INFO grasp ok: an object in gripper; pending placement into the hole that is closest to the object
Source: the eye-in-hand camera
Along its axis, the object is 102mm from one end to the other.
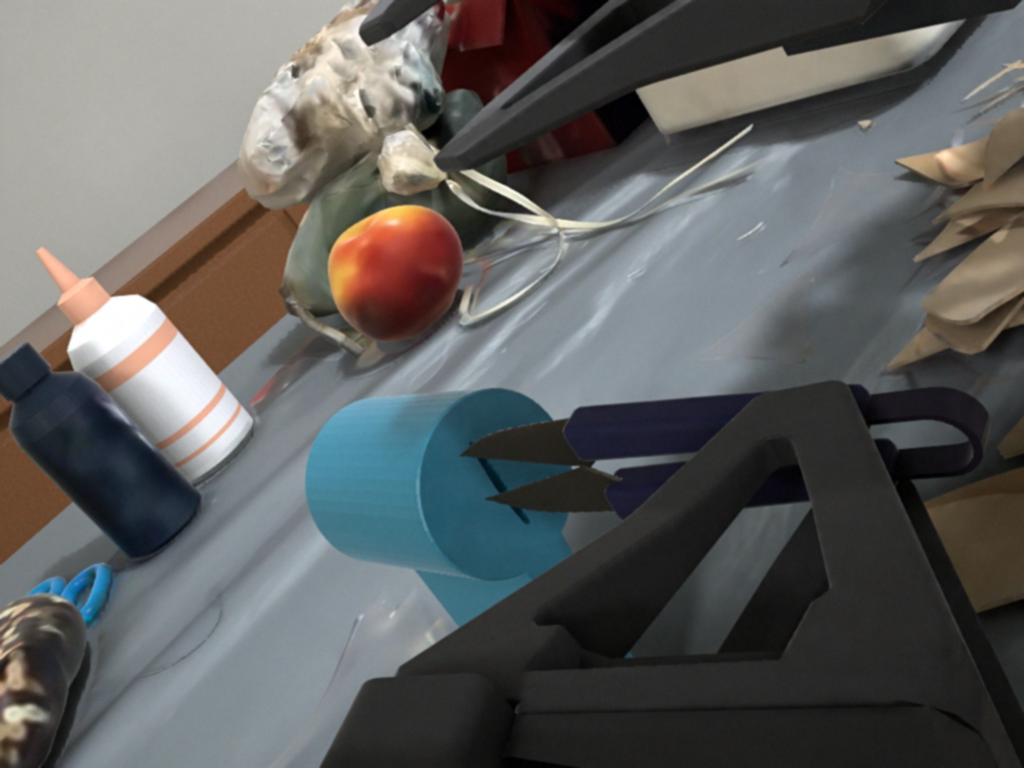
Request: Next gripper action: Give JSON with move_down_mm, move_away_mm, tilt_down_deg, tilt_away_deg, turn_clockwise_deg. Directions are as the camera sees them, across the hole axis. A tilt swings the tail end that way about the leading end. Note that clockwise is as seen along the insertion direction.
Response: {"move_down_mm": 1.1, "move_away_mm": 8.7, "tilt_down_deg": 5, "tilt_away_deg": -11, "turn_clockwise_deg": 0}
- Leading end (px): (471, 477)
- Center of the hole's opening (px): (499, 483)
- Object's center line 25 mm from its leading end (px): (566, 468)
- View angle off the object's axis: 46°
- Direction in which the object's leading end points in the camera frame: [-0.74, 0.12, 0.67]
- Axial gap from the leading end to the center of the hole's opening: 2.3 mm
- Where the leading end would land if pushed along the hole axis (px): (465, 477)
